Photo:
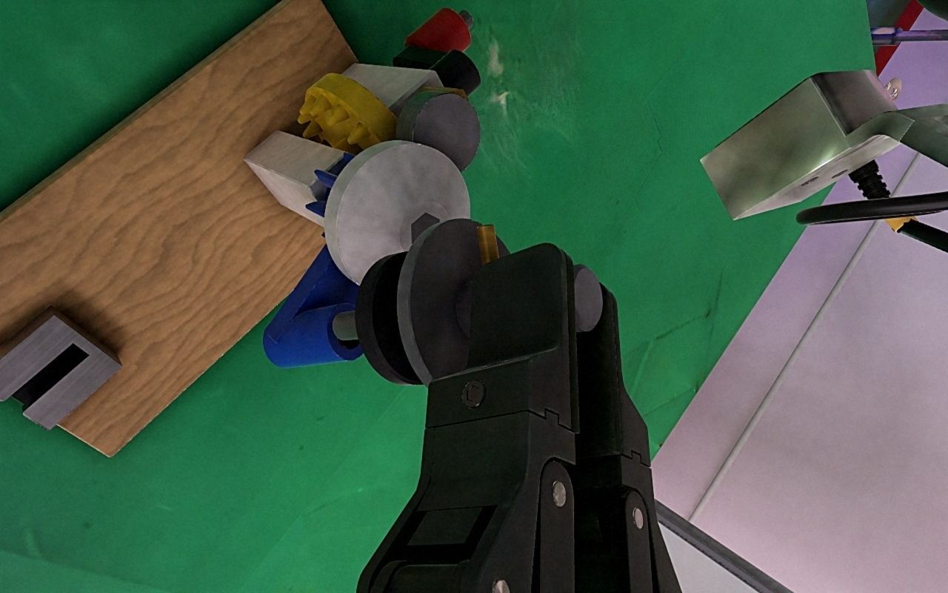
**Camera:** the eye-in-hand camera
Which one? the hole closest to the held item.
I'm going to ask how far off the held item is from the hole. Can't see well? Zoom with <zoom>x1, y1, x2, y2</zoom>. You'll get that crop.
<zoom>260, 250, 410, 400</zoom>
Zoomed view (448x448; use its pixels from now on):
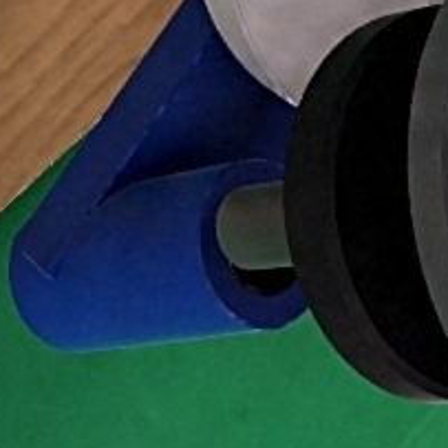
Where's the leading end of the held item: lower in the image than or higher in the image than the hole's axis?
higher
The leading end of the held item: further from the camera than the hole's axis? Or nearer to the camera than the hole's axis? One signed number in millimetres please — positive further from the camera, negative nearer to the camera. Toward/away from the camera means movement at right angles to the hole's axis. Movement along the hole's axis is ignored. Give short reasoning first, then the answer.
Leading end at (244,228), hole at (264,243)
Gap along the axis ≈ 3.1 mm
Pushed straight in, it lands at (222,231)
Its miss has a component of 40.0 px nearer to the camera
Scale that way ≈ 7.89 px/mm
Offset = 40.0 / 7.89 = 5.1 mm
Final answer: -5.1
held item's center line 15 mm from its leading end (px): (351,215)
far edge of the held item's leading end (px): (276,224)
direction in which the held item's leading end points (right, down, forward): [-0.77, 0.11, 0.62]
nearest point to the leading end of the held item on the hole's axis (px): (286,240)
